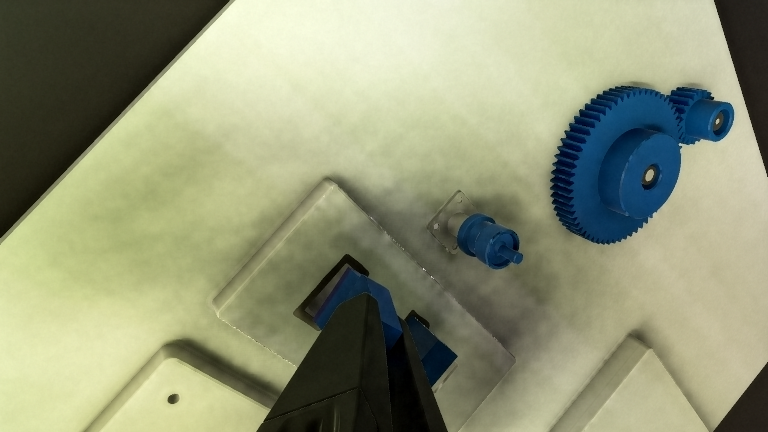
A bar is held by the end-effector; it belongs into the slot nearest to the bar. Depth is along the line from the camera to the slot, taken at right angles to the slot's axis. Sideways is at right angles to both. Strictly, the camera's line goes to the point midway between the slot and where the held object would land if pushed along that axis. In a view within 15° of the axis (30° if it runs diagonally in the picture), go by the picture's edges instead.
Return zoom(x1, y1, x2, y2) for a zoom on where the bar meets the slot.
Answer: zoom(230, 220, 370, 360)
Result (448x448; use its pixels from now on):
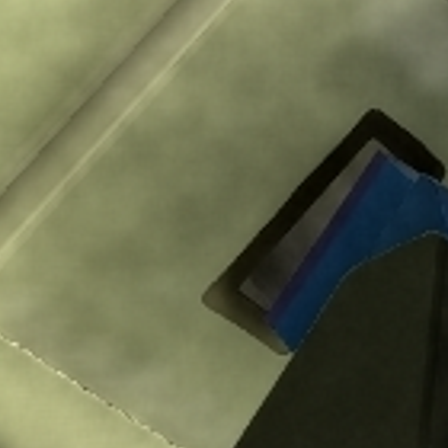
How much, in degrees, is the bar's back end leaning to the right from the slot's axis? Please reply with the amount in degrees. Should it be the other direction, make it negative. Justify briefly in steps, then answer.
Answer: Leading end at (347, 247)
10 mm back along its center line: (394, 297)
If it were straight, that would be at (393, 298)
The difference has a component of 1.8 px to the right
At about 11.62 px/mm, that's 1.8 / 11.62 = 0.2 mm
Its back end leans asin(0.2 / 10) = 1° that way, so its leading end points to the left
Answer: 1
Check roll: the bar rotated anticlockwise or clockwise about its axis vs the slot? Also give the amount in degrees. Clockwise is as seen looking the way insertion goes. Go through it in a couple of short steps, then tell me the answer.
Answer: Across its leading end, its midline runs from (290, 331) to (403, 163)
Matched to the slot, that would run from (280, 324) to (413, 170)
So it's rolled about 9° anticlockwise
Answer: 9° anticlockwise
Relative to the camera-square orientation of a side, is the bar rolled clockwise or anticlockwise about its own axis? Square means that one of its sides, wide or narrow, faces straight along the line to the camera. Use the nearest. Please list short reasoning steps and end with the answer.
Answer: Across its leading end, its midline runs from (290, 331) to (403, 163)
Square to the camera, that would run from (273, 318) to (420, 177)
So it's rolled about 15° anticlockwise
Answer: Anticlockwise
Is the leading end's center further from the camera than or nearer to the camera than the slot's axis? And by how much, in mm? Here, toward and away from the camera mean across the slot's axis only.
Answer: 2.6 mm nearer
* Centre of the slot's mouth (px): (329, 233)
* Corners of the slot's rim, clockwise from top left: (371, 136), (419, 177), (287, 328), (235, 290)
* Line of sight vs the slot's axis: 36°
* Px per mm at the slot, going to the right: 10.5
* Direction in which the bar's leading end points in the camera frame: [-0.48, -0.32, 0.82]
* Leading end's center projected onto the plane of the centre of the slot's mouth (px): (317, 213)
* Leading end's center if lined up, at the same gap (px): (359, 266)
